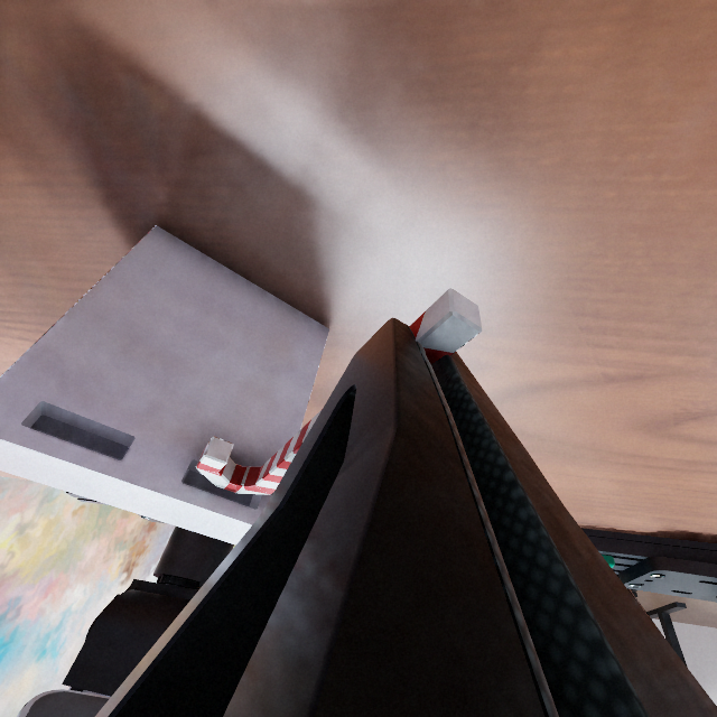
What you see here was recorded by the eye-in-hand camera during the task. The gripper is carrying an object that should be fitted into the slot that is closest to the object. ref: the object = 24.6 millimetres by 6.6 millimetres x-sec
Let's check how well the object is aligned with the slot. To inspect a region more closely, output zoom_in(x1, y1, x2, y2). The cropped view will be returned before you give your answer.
zoom_in(110, 310, 380, 580)
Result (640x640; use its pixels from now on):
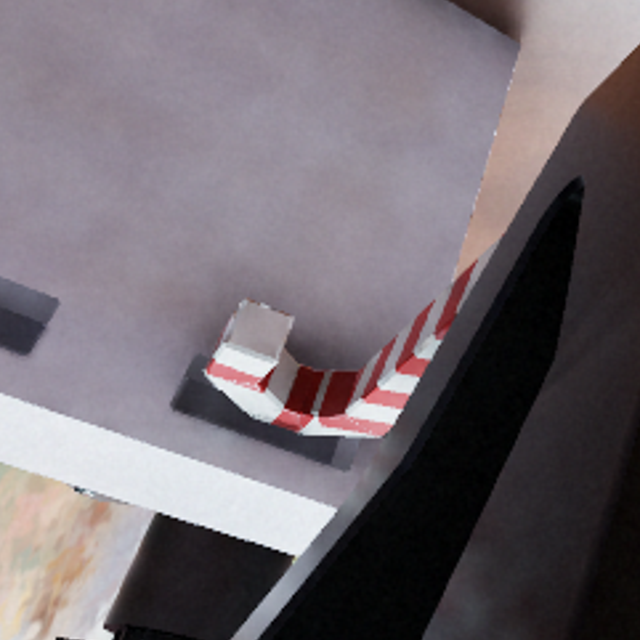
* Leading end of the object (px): (285, 403)
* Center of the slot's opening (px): (273, 413)
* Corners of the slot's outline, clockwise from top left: (195, 352), (367, 418), (349, 473), (168, 408)
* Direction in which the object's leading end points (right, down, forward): [-0.53, 0.53, 0.66]
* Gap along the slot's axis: 1.0 mm
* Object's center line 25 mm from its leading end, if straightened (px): (354, 350)
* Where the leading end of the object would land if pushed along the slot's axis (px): (282, 405)
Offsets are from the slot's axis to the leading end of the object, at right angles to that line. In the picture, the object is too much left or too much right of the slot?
Too much right
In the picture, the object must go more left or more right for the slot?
More left
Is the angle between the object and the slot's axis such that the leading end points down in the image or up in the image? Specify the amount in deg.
2.9 degrees down
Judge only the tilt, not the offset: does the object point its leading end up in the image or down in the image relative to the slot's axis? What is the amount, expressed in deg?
2.9 degrees down
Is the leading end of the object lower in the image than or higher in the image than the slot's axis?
Higher
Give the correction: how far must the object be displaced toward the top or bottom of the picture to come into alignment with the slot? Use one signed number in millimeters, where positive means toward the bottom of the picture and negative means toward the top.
+1.3 mm
